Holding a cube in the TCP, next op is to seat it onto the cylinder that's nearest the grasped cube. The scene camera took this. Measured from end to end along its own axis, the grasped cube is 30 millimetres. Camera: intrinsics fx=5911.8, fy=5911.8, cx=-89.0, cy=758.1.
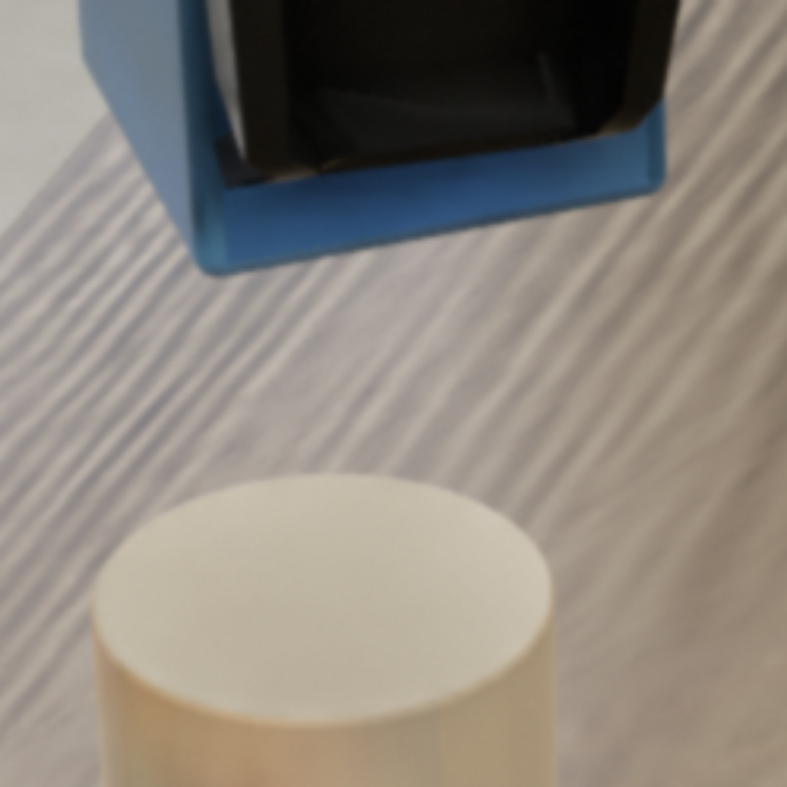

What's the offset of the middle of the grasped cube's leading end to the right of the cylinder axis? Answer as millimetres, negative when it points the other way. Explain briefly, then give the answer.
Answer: Lower end at (369, 128), cylinder at (321, 589)
Gap along the axis ≈ 30.5 mm
Pushed straight on, it lands at (383, 562)
Its miss has a component of 63.6 px to the right
Scale that way ≈ 16.11 px/mm
Offset = 63.6 / 16.11 = 3.9 mm
Final answer: 3.9

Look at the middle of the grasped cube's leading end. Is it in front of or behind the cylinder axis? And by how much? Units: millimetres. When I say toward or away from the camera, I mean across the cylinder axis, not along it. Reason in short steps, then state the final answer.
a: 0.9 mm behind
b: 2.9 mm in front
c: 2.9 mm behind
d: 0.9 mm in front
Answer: Lower end at (369, 128), cylinder at (321, 589)
Gap along the axis ≈ 30.5 mm
Pushed straight on, it lands at (383, 562)
Its miss has a component of 24.8 px away from the viewer
Scale that way ≈ 8.57 px/mm
Offset = 24.8 / 8.57 = 2.9 mm
Final answer: c

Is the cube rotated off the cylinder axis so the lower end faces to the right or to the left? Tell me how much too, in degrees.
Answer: 1° right

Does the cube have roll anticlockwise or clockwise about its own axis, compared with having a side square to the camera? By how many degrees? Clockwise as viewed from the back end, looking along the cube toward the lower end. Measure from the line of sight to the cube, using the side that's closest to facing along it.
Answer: 15° anticlockwise
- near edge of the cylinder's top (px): (325, 719)
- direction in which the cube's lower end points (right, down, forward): [0.09, 0.82, 0.56]
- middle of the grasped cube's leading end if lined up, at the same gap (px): (303, 154)
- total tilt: 1°
